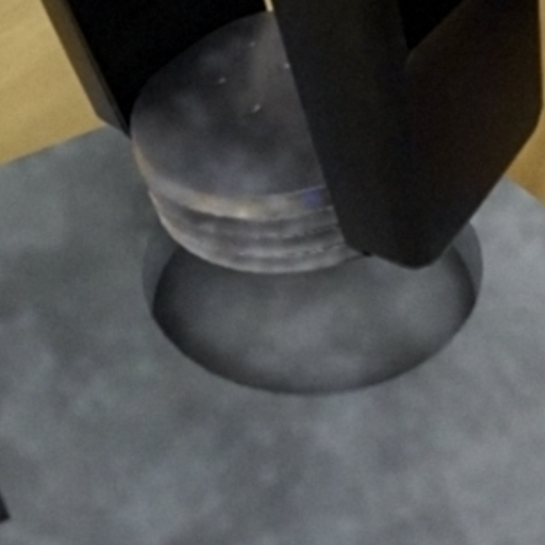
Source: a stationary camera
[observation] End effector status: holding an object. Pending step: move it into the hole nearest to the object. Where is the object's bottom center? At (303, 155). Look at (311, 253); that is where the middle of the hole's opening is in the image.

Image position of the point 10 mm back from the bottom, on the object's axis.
(285, 71)
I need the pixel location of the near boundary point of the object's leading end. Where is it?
(309, 273)
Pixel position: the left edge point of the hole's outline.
(142, 258)
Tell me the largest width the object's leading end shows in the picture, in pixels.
312 px
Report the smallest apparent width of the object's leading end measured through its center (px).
199 px
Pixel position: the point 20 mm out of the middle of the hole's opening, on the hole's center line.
(305, 96)
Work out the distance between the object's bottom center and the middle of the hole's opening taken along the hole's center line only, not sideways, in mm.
12 mm
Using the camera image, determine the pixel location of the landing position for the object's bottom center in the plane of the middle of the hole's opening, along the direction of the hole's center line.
(307, 241)
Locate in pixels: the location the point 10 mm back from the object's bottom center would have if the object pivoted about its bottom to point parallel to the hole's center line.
(300, 68)
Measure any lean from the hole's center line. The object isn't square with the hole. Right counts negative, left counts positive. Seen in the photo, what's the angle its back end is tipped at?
8°
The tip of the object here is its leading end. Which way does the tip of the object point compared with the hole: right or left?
Right
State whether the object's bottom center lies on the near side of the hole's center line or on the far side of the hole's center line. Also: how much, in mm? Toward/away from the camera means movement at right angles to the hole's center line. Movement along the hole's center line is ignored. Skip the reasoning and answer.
Far side, 2 mm
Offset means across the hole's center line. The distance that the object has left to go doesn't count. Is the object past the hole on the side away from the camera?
Yes
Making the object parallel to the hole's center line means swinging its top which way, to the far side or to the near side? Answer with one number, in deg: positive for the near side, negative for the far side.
-1
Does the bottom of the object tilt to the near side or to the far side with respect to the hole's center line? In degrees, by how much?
Far side, 1°
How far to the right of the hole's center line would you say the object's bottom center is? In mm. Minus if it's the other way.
0
